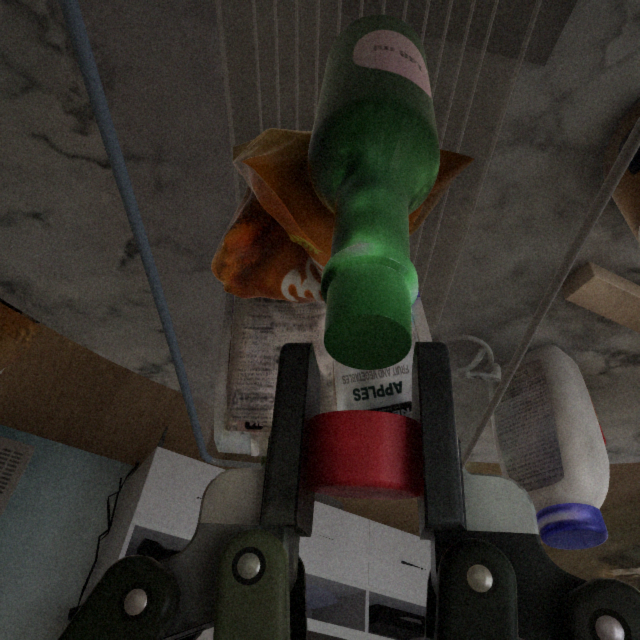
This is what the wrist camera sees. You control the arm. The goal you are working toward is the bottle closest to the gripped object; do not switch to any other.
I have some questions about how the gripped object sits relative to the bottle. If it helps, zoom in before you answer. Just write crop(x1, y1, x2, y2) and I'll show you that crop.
crop(210, 280, 500, 570)
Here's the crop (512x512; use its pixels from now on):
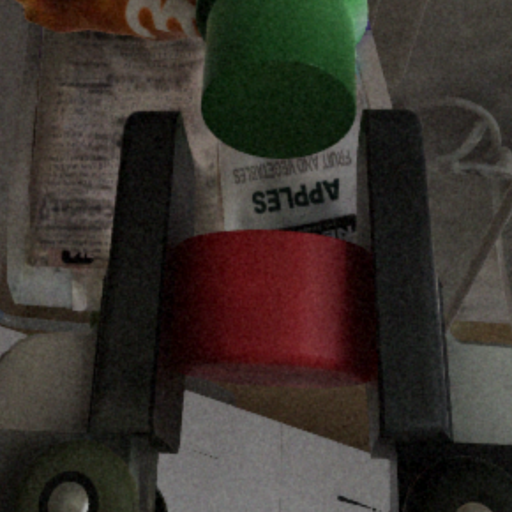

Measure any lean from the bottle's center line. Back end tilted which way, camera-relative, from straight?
Away from the camera.

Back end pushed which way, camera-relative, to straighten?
Toward the camera.

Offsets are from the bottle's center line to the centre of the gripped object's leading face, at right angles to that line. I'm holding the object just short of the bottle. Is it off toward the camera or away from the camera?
It's off away from the camera.

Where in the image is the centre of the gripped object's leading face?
(272, 255)

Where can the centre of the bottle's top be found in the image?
(277, 112)

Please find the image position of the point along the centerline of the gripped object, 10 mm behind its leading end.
(269, 340)

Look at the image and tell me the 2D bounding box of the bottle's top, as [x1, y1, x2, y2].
[200, 59, 356, 159]

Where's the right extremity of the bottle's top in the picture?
(356, 115)

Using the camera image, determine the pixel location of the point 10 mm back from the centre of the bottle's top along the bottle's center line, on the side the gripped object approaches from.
(275, 172)

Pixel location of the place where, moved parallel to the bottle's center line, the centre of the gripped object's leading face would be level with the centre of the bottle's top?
(276, 123)

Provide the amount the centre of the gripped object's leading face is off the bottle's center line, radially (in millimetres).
2.3 mm
